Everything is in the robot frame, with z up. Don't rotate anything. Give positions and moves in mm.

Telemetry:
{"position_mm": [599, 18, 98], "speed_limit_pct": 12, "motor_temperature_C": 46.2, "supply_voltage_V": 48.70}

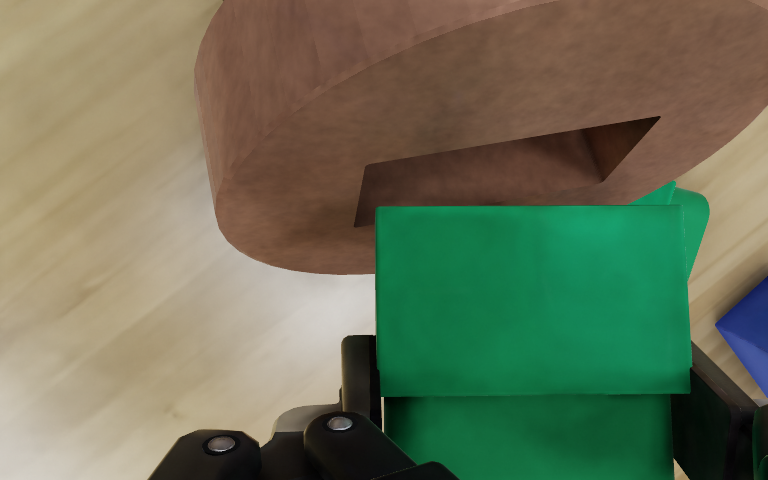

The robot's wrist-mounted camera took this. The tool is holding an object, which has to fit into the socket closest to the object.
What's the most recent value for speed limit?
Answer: 12%
